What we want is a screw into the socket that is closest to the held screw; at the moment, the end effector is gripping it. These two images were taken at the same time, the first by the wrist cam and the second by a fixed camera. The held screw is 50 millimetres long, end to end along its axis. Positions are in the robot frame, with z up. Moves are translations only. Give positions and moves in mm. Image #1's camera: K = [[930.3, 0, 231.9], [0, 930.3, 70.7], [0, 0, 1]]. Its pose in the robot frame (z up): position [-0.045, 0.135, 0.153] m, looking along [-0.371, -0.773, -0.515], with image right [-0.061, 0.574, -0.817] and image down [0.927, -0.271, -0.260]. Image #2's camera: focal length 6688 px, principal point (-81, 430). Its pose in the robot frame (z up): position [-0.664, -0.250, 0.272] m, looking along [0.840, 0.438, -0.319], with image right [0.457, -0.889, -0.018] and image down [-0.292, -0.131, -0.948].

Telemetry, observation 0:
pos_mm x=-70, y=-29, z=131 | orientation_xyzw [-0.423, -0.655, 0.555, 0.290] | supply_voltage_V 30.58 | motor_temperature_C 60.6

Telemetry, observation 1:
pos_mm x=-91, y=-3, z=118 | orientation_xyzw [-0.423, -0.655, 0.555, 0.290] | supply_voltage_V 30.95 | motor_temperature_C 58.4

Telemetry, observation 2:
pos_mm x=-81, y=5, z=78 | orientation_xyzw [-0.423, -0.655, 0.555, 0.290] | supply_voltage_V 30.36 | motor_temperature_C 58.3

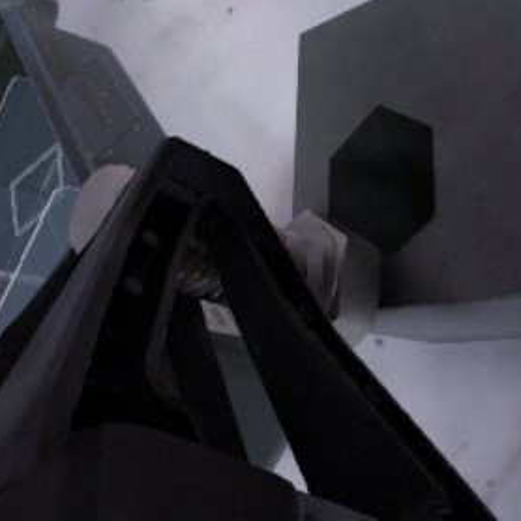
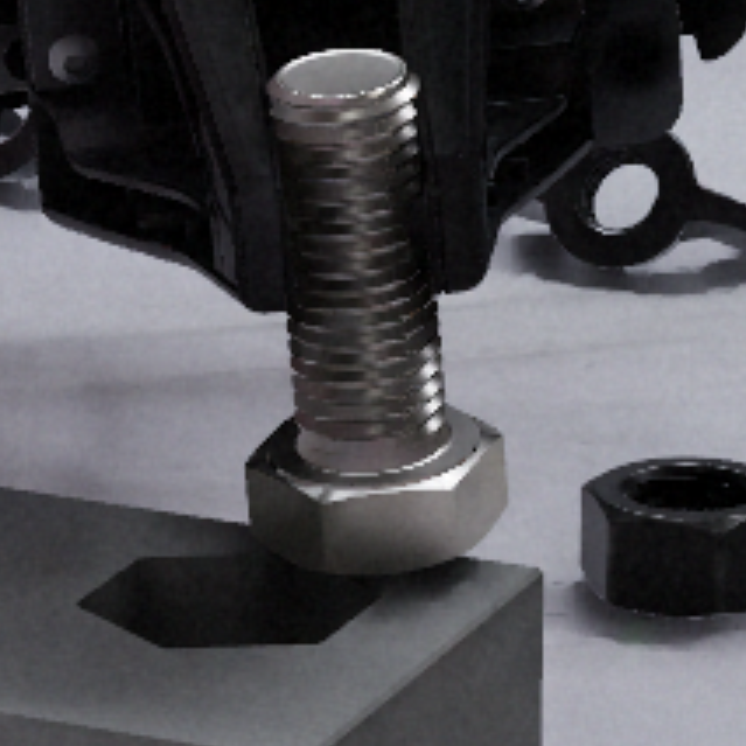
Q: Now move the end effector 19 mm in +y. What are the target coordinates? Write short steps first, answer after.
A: Now at x=-81, y=5, z=78
Move by x=0, y=19, z=0
x: -81 + 0 = -81
y: 5 + 19 = 24
z: 78 + 0 = 78
=> x=-81, y=24, z=78
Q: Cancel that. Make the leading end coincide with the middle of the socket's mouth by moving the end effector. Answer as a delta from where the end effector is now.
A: x=-19, y=8, z=-3
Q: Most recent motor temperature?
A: 58.3 C
